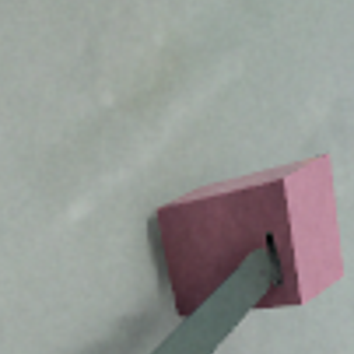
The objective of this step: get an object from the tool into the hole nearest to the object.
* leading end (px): (269, 262)
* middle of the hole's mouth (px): (274, 259)
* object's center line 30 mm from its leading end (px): (221, 313)
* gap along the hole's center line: 3 mm
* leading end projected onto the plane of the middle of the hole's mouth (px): (275, 259)
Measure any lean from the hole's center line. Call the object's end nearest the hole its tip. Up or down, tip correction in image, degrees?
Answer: Down 8°
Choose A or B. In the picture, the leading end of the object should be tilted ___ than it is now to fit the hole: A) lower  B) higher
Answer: A
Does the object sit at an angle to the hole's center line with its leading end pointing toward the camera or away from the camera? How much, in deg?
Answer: away, 4 degrees
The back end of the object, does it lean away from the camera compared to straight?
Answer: No
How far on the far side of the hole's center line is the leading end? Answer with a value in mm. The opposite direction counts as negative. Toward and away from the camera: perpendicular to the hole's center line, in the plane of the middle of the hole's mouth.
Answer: 0
